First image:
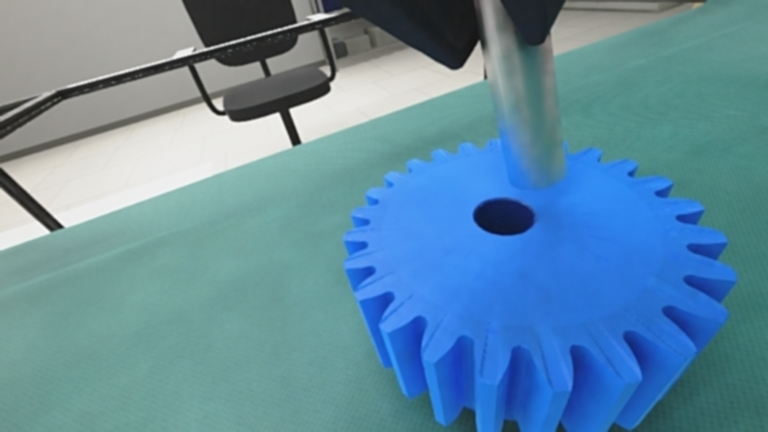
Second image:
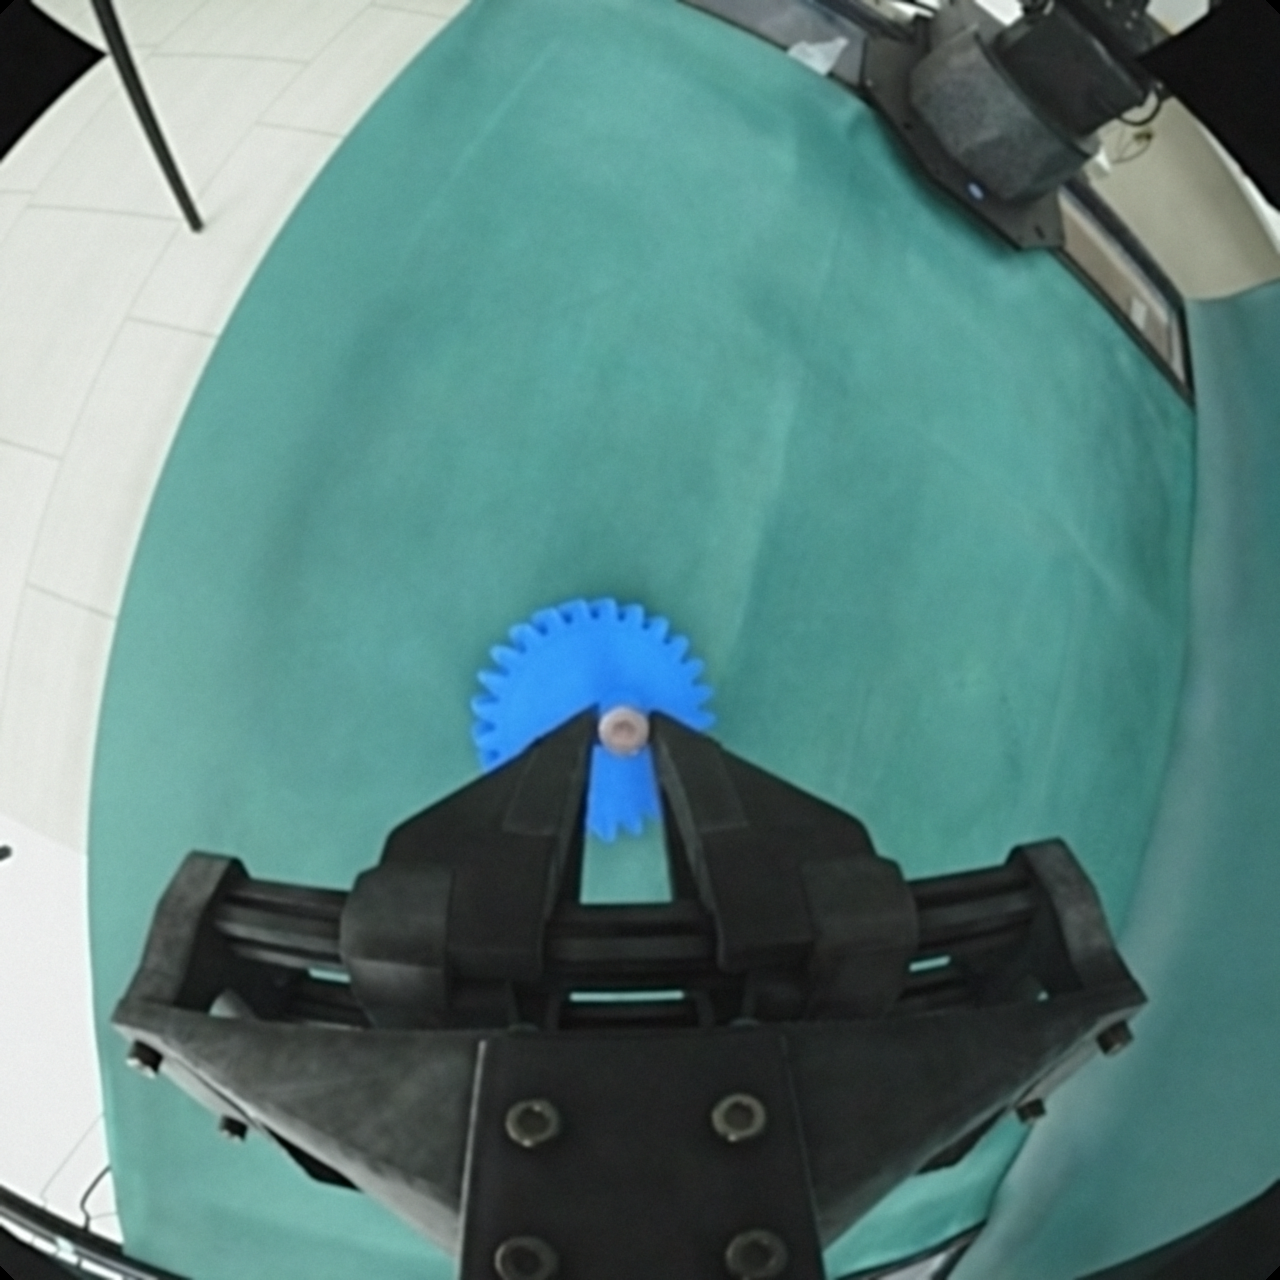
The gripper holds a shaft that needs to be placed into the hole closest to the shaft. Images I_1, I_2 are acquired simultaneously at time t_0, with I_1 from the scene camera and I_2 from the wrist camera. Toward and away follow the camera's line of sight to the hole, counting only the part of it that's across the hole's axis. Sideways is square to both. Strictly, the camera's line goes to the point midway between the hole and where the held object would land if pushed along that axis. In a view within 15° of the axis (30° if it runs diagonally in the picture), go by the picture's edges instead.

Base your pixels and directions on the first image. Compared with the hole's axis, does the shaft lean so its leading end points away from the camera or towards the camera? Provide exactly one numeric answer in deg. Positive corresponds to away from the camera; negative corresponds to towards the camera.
-7

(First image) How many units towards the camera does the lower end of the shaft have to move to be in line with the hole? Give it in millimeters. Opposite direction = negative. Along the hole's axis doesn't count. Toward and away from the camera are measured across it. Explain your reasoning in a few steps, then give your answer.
The first image: leading end at (537,177), hole at (503,215)
The second image: leading end at (619,705), hole at (601,723)
Let g be the gap along the axis, d the offset away from the first image's camera, and s the offset to the right in the first image
s ≈ 6.5 mm
In the first image it looks 8.8 mm out along the axis: 0.77 g + 0.64 d - 0.03 s = 8.8
In the second image it looks 2.3 mm out along the axis: 0.28 g - 0.82 d + 0.5 s = 2.3
Solving: g = 8.3 mm, d = 4.0 mm
Answer: 4.0

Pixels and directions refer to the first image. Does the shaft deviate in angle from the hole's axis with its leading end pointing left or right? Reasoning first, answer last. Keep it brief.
Leading end at (537,177)
30 mm back along its center line: (514,36)
If it were straight, that would be at (556,30)
The difference has a component of 42.6 px left
At about 6.19 px/mm, that's 42.6 / 6.19 = 6.9 mm
Its rear end leans asin(6.9 / 30) = 13° that way, so its leading end points right
Answer: right
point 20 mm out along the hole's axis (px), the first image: (508,140)
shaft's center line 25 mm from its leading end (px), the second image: (621,716)
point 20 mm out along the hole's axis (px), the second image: (618,732)
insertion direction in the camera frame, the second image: [-0.31, 0.00, 0.95]
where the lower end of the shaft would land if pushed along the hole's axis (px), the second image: (611,702)
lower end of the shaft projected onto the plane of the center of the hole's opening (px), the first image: (533,206)

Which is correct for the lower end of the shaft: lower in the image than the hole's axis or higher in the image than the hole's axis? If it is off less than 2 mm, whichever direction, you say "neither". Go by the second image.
higher

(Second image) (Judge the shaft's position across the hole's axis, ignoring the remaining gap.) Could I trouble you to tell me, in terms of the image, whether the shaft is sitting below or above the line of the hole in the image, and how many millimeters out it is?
Above, 7.6 mm
